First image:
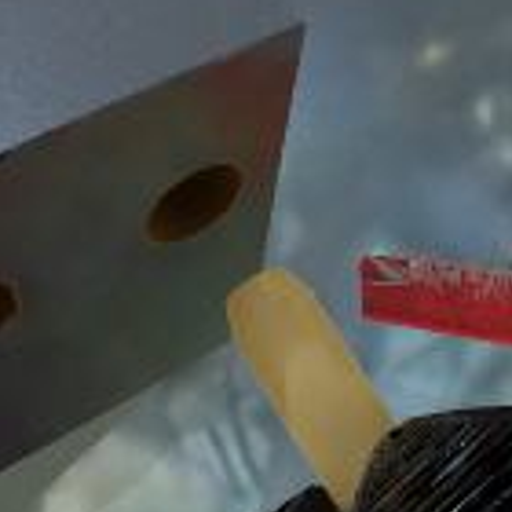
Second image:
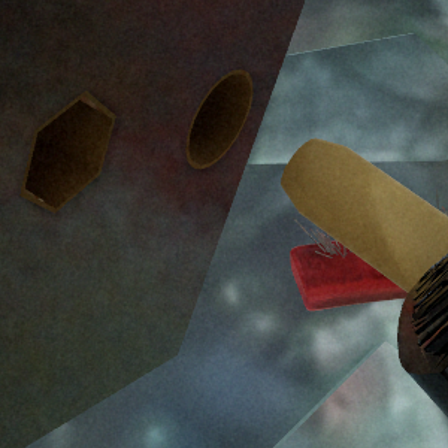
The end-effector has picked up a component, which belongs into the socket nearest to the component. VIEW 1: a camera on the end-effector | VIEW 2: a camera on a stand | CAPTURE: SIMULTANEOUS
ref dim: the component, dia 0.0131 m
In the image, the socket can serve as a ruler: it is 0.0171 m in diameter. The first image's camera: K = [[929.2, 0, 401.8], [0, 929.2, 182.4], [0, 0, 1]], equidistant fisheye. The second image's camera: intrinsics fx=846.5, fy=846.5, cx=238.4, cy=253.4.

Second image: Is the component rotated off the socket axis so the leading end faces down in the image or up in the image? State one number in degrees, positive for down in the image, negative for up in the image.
-6.3
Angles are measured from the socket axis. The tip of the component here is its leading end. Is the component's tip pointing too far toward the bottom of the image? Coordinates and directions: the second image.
No
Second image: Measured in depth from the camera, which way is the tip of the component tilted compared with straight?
Away from the camera
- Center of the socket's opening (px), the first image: (195, 204)
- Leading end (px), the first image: (255, 287)
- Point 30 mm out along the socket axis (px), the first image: (311, 357)
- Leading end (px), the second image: (301, 164)
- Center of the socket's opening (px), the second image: (220, 120)
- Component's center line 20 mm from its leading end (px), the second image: (398, 233)
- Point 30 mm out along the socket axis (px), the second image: (370, 202)
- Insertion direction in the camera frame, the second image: [-0.80, -0.49, 0.35]
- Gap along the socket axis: 16.7 mm
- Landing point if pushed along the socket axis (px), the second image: (220, 119)
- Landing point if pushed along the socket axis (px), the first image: (194, 205)
